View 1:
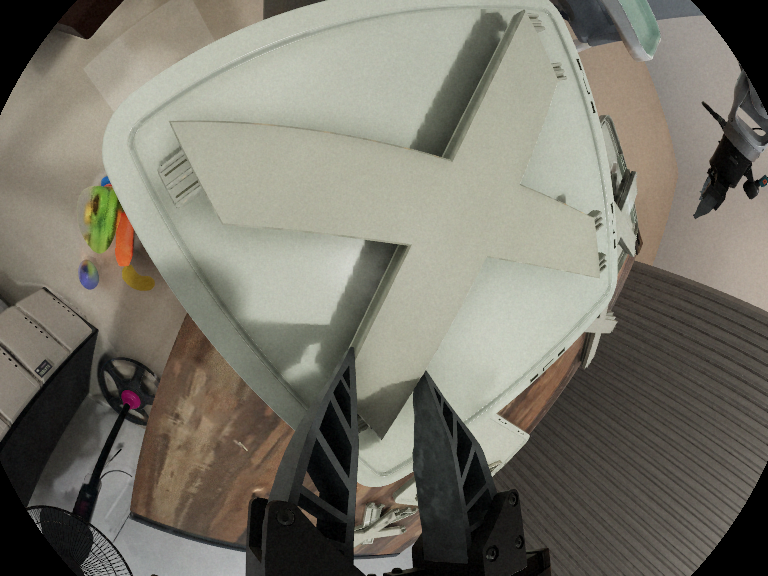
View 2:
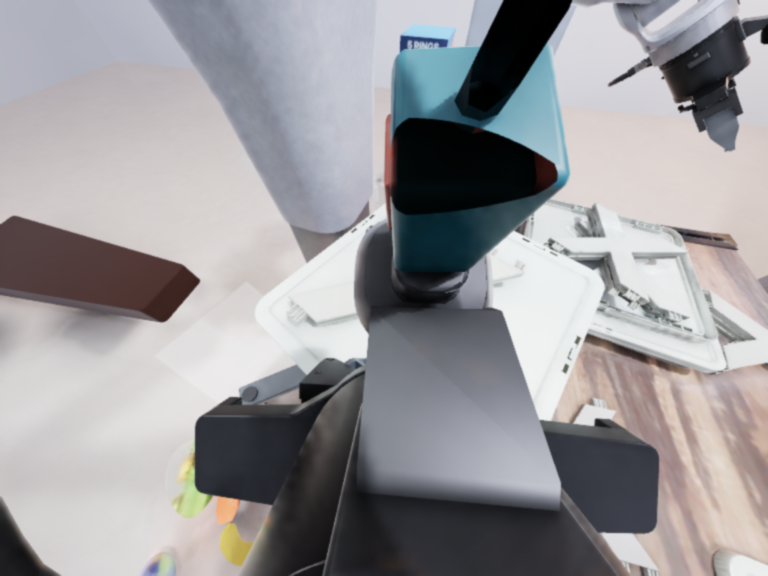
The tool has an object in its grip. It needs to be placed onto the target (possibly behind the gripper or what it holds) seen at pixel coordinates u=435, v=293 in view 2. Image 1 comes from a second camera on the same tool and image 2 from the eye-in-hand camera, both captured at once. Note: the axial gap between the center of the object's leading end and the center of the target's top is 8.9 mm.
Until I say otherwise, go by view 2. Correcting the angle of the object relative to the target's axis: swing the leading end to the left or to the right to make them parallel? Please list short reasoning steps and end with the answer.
Leading end at (405, 288)
10 mm back along its center line: (406, 282)
If it were straight, that would be at (406, 282)
The difference has a component of 0.5 px to the left
At about 1.14 px/mm, that's 0.5 / 1.14 = 0.4 mm
Its tail end leans asin(0.4 / 10) = 2° that way, so its leading end points to the right
=> Left
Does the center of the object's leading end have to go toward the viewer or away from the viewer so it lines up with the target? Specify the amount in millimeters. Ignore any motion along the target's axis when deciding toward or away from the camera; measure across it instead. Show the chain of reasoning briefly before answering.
View 2: leading end at (405, 288), target at (435, 293)
View 1: leading end at (458, 209), target at (493, 232)
Let g be the gap along the axis, d the offset away from view 2's camera, and s the offset to the right in view 2
s ≈ -27.5 mm
In view 2 it looks -5.5 mm out along the axis: 0.55 g + 0.83 d + 0.09 s = -5.5
In view 1 it looks -5.9 mm across the axis (down is positive): -0.86 d + 0.51 s = -5.9
Solving: g = 8.8 mm, d = -9.4 mm
=> Away, 9.4 mm
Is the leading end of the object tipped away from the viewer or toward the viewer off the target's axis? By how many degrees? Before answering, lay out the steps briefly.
If it were straight, the object would be seen about 32° from end-on
It's seen about 31° from end-on
Its tail end leans 32 - 31 = 1° toward the viewer, so its leading end points away from the viewer
=> Away, 1 degree
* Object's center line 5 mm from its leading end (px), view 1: (465, 210)
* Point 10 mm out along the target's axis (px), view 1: (508, 235)
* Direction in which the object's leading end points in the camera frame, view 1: [-0.30, -0.31, 0.90]
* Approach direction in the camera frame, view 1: [-0.35, -0.30, 0.89]
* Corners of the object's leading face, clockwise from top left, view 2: (282, 308), (399, 205), (525, 269), (417, 435)
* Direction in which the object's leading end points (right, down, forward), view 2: [0.05, 0.51, 0.86]
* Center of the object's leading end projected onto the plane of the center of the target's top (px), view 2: (405, 293)
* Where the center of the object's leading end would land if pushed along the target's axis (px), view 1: (446, 207)
